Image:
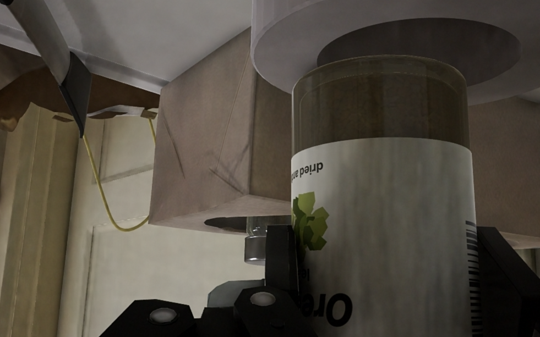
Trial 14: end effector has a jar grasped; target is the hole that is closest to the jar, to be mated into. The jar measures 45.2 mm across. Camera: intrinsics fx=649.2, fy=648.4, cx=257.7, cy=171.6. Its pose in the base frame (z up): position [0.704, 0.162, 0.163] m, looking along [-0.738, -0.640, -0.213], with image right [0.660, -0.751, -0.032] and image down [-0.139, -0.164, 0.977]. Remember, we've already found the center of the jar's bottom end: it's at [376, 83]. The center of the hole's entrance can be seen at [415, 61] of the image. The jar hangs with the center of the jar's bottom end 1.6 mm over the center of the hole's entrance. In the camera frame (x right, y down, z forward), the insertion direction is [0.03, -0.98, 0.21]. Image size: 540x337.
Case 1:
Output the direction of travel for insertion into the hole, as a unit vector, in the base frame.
[0.00, 0.00, -1.00]
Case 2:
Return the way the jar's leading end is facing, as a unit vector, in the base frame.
[-0.01, 0.02, -1.00]
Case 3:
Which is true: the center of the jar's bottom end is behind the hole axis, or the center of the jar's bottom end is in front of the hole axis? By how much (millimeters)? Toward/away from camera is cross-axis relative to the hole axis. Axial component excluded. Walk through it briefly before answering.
Leading end at [376, 83], hole at [415, 61]
Gap along the axis ≈ 1.6 mm
Pushed straight in, it lands at [376, 78]
Its miss has a component of 14.9 px away from the viewer
Scale that way ≈ 1.43 px/mm
Offset = 14.9 / 1.43 = 10.4 mm
Final answer: Behind, 10.4 mm
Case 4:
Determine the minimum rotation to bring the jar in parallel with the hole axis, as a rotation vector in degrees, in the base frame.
[-1, -1, 0]
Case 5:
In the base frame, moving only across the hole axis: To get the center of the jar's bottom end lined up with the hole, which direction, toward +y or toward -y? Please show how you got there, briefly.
Move to the right ≈ 9.8 mm, along [0.80, -0.60, 0.00]
Move away from the viewer ≈ -10.4 mm, along [-0.60, -0.80, 0.00]
y: 9.8 × -0.6 + -10.4 × -0.8 = 2.4 mm
Final answer: +y
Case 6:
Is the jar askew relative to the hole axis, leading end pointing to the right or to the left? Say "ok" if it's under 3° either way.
ok
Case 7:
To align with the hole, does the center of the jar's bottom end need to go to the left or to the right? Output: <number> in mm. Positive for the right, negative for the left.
9.8
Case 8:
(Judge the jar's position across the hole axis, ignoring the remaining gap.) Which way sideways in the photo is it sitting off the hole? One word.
left
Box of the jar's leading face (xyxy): [293, 51, 464, 109]
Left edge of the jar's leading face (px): [294, 89]
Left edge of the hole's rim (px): [317, 66]
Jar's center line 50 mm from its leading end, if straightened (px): [378, 275]
